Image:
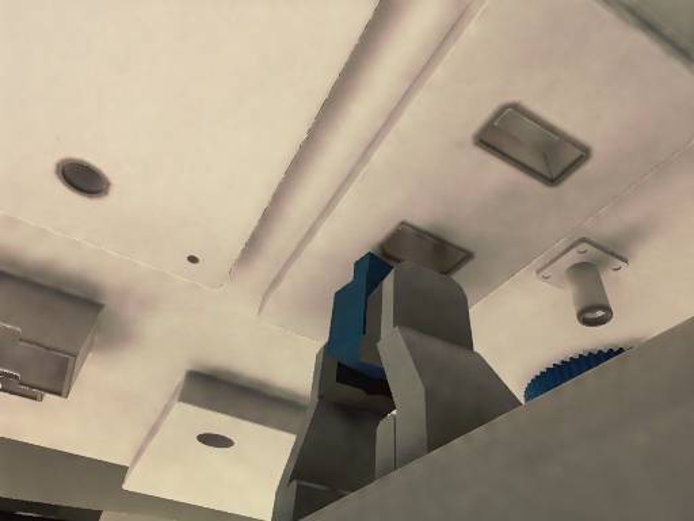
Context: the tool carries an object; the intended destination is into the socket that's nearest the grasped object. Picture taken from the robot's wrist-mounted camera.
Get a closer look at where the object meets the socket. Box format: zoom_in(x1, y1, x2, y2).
zoom_in(270, 160, 550, 440)
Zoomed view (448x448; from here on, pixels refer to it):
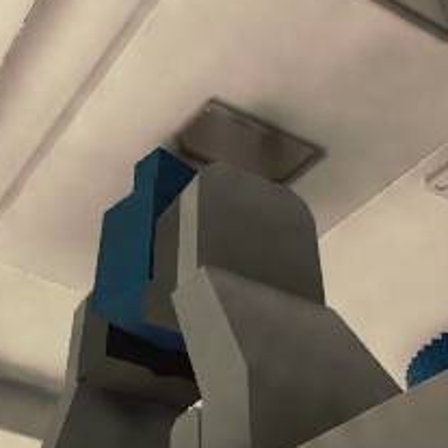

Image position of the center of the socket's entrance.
(245, 150)

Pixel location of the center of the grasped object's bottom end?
(182, 183)

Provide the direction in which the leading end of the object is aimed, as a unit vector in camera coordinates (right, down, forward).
[0.09, -0.74, 0.67]

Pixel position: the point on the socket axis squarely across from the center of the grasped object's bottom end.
(245, 167)

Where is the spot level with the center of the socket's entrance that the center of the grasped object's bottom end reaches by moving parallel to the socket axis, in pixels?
(182, 166)

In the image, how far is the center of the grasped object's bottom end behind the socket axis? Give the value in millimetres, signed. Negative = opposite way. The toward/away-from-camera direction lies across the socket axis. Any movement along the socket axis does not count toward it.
3.8

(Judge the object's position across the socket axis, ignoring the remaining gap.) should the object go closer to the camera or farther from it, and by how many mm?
closer to the camera, 3.8 mm

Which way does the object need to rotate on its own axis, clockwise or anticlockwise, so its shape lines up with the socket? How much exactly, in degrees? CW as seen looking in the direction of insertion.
11.3° anticlockwise

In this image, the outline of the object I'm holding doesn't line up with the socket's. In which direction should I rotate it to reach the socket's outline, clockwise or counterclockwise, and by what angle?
Counterclockwise, 11.3°.

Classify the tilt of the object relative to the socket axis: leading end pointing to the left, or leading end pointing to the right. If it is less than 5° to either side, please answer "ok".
ok
